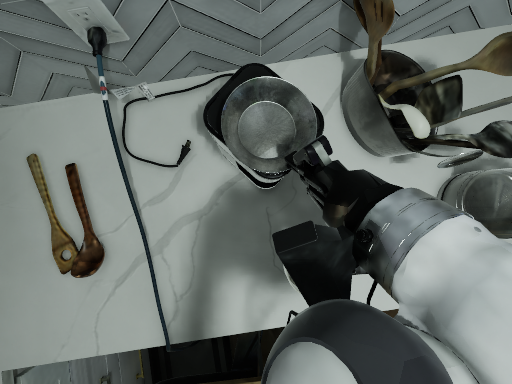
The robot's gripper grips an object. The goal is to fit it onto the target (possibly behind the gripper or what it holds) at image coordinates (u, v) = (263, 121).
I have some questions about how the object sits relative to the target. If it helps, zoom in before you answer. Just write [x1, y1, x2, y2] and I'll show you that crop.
[140, 0, 390, 250]
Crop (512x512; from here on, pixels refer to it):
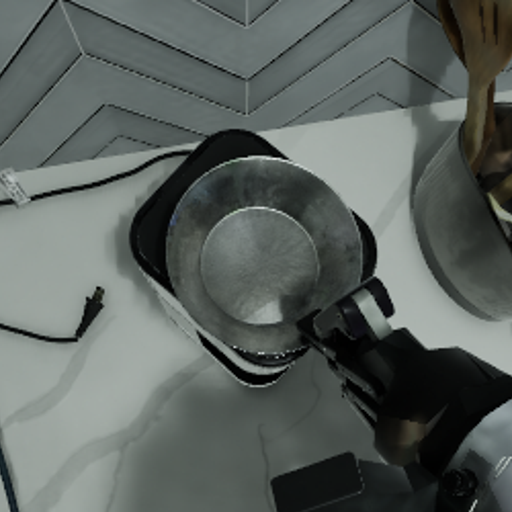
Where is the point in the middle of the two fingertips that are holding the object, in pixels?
(310, 323)
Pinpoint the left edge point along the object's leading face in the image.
(198, 261)
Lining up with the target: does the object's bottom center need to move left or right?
Left
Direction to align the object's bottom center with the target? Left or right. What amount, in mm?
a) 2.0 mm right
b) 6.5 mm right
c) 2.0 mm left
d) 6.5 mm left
d
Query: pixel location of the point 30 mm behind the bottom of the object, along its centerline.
(265, 253)
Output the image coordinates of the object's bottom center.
(259, 267)
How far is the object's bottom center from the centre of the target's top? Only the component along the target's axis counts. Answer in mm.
Unclear at this size: about 0 to 37 mm. A closer look would settle it.
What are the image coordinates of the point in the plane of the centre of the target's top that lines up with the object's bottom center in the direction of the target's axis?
(259, 274)
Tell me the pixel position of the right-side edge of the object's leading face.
(320, 272)
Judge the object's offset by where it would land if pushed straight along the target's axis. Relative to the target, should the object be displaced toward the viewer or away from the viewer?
Away from the viewer
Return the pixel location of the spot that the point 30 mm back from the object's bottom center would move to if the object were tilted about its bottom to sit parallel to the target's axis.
(260, 254)
